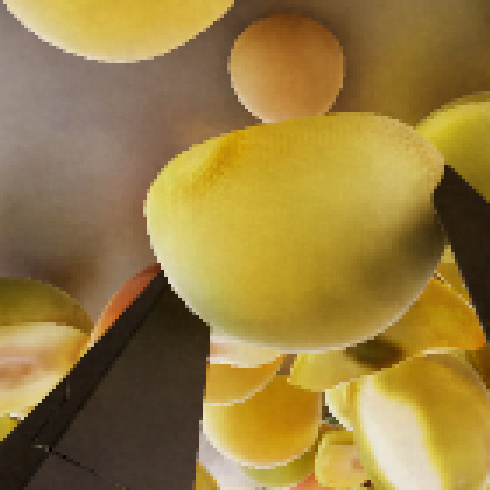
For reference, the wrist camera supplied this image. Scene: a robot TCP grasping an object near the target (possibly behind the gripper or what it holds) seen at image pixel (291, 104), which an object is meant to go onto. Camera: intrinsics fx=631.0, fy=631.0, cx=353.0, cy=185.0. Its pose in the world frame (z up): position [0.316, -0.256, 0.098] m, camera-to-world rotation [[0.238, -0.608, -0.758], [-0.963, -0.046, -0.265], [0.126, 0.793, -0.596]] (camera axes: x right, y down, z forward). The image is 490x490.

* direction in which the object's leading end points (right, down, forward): [-0.14, -0.79, 0.60]
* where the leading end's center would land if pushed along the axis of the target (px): [290, 95]
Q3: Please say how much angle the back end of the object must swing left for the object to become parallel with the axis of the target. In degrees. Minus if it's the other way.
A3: +1
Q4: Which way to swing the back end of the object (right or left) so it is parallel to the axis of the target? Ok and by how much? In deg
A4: 1° left
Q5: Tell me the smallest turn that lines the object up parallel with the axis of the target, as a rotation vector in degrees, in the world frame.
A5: [-1, 0, 0]
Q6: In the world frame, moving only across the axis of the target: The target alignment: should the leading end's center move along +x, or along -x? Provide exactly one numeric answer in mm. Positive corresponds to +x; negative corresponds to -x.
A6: -3
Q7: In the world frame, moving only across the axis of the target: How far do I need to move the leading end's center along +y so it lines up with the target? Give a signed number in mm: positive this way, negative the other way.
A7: -1
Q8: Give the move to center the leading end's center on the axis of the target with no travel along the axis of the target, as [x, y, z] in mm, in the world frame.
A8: [-3.3, -0.7, 0.0]
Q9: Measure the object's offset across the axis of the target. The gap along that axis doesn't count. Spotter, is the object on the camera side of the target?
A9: Yes
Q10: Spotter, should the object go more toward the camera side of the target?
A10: No
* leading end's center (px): [301, 205]
